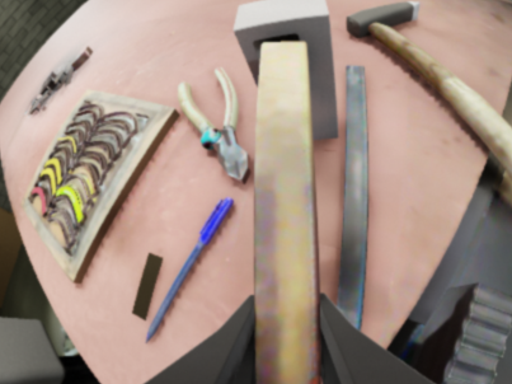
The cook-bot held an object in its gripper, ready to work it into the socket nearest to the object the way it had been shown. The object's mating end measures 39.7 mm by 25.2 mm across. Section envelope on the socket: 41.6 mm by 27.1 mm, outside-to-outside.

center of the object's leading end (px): (284, 64)
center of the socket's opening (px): (281, 61)
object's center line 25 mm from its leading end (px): (285, 94)
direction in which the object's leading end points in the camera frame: [-0.02, -0.99, 0.17]
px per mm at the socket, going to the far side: 1.2
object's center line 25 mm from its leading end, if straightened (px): (285, 92)
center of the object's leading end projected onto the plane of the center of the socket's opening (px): (284, 57)
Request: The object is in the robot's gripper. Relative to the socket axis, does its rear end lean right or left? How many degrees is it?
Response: 0 degrees
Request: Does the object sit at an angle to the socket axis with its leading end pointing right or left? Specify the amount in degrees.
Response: 0 degrees
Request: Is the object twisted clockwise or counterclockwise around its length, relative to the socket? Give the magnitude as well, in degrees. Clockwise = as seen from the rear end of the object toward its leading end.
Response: 10 degrees clockwise
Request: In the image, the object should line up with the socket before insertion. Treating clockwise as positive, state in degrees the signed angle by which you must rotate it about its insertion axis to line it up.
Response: -10°
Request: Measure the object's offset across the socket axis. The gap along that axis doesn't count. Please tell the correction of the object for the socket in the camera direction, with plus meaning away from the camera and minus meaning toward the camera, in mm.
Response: +4.0 mm
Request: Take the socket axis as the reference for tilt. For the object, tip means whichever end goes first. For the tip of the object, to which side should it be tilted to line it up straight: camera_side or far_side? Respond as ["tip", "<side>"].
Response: ["tip", "far_side"]
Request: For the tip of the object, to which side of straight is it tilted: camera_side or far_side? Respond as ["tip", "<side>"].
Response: ["tip", "camera_side"]
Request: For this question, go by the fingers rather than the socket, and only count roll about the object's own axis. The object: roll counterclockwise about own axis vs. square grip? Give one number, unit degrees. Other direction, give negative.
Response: 0
